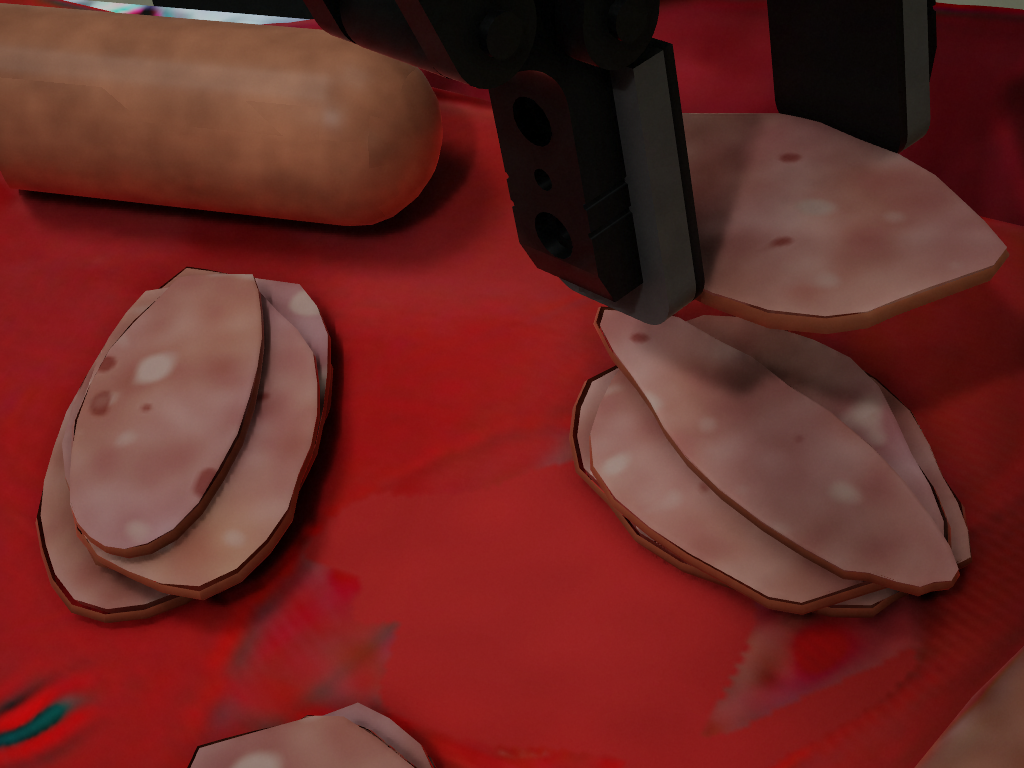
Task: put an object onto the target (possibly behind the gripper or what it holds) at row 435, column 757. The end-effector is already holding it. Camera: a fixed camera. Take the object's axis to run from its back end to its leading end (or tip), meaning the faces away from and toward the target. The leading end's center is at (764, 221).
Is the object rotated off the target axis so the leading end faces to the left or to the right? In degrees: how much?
right, 0.9°
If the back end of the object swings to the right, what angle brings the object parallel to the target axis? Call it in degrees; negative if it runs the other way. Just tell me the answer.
0.9
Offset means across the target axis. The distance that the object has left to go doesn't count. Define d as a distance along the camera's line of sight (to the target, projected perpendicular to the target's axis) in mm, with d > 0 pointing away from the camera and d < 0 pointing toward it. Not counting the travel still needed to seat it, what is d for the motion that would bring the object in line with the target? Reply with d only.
-3.4
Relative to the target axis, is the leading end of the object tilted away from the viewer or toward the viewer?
toward
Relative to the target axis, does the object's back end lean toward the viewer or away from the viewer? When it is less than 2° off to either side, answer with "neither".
away
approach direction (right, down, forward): [0.12, 0.66, 0.74]
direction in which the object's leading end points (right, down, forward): [0.13, 0.78, 0.61]
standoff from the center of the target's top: 40.1 mm
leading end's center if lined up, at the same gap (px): (747, 240)
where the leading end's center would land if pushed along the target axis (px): (771, 417)
